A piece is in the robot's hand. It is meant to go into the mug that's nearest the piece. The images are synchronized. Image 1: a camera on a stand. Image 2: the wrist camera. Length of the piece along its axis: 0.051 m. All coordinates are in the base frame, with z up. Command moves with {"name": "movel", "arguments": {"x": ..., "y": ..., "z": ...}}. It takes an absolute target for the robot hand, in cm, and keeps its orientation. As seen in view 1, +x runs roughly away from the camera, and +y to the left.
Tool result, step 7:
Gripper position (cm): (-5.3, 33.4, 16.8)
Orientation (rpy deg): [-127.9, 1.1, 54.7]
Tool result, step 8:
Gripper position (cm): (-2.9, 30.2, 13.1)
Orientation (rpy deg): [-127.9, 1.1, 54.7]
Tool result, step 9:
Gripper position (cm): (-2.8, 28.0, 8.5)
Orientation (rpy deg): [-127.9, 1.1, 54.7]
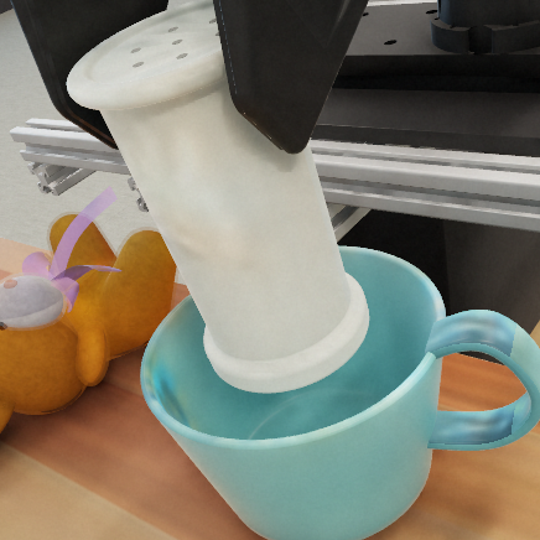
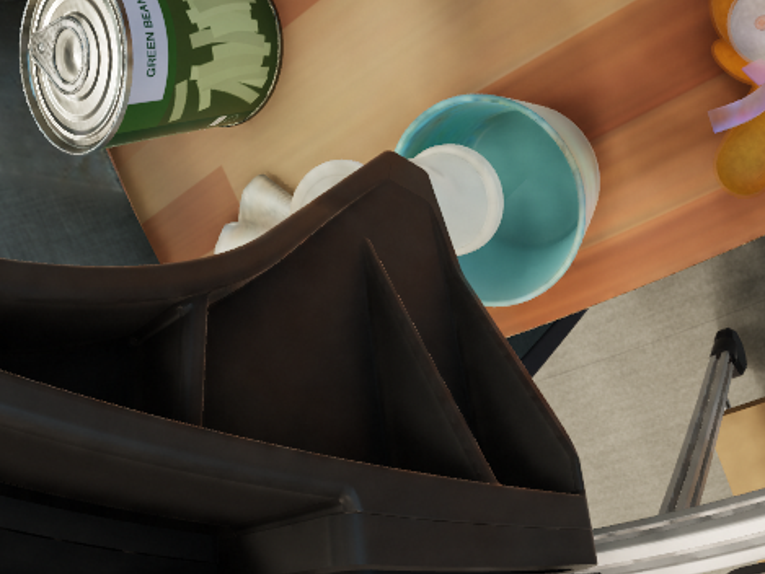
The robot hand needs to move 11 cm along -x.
{"name": "movel", "arguments": {"x": -13.8, "y": 28.0, "z": 8.5}}
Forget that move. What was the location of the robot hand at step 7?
(-5.3, 33.4, 16.8)
